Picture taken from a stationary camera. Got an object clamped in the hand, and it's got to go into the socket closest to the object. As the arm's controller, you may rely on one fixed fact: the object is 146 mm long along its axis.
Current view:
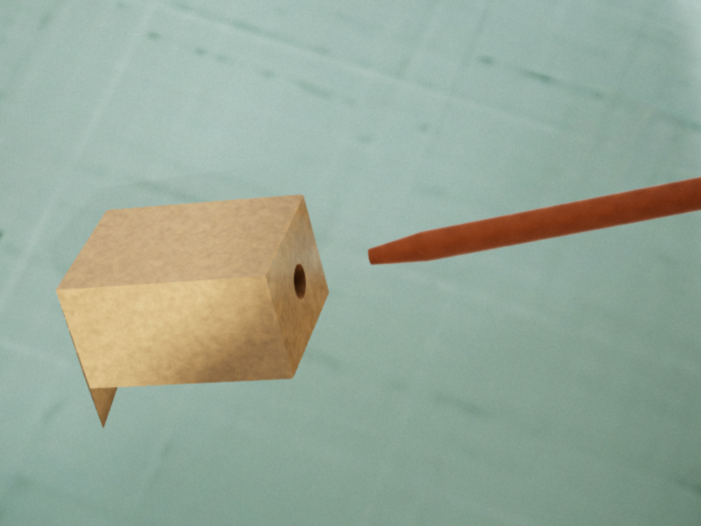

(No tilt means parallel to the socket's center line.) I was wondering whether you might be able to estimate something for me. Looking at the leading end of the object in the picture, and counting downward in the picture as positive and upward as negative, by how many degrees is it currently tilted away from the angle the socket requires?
+7°
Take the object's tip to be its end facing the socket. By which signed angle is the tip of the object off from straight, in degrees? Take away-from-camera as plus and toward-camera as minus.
-3°
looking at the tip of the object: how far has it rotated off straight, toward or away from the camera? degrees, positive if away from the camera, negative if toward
-3°
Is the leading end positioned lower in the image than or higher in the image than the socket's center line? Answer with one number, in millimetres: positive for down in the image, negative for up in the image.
-4.2
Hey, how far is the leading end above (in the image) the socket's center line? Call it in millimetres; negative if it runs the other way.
4.2
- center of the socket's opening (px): [299, 281]
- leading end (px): [370, 256]
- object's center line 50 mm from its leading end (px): [602, 210]
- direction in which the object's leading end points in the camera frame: [-0.95, 0.19, 0.24]
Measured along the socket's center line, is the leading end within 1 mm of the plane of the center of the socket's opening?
no
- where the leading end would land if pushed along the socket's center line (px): [297, 261]
